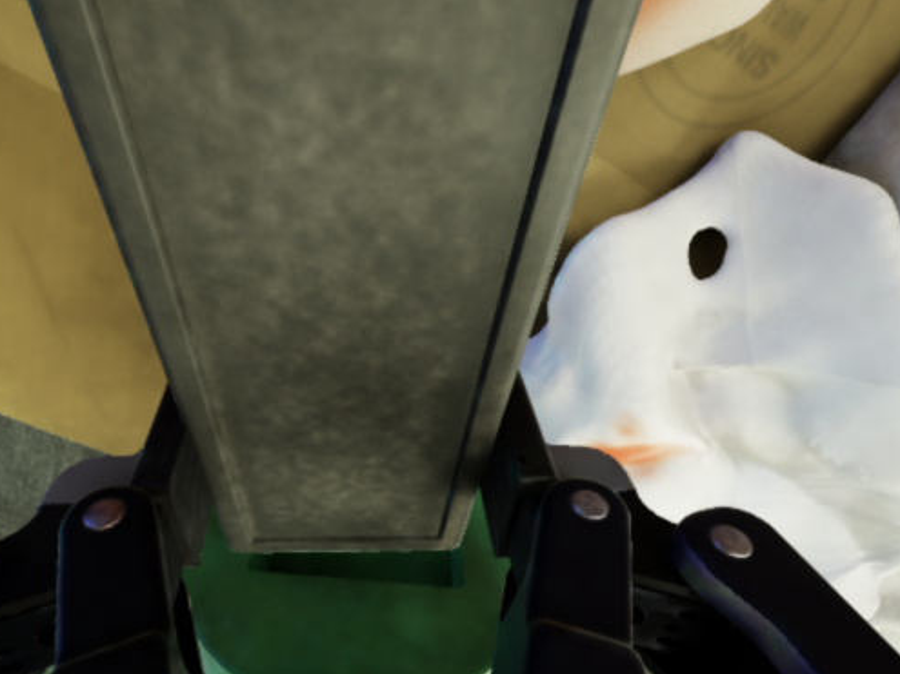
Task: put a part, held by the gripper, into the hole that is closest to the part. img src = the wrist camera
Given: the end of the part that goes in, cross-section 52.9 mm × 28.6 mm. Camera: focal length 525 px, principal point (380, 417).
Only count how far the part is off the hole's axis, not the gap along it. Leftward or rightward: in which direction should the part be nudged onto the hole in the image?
Rightward
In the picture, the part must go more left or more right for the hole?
More right
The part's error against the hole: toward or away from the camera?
Toward
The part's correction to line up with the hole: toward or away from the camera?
Away
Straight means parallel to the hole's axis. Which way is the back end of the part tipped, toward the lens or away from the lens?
Toward the lens
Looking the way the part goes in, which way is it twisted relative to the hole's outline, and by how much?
Counterclockwise, 6°
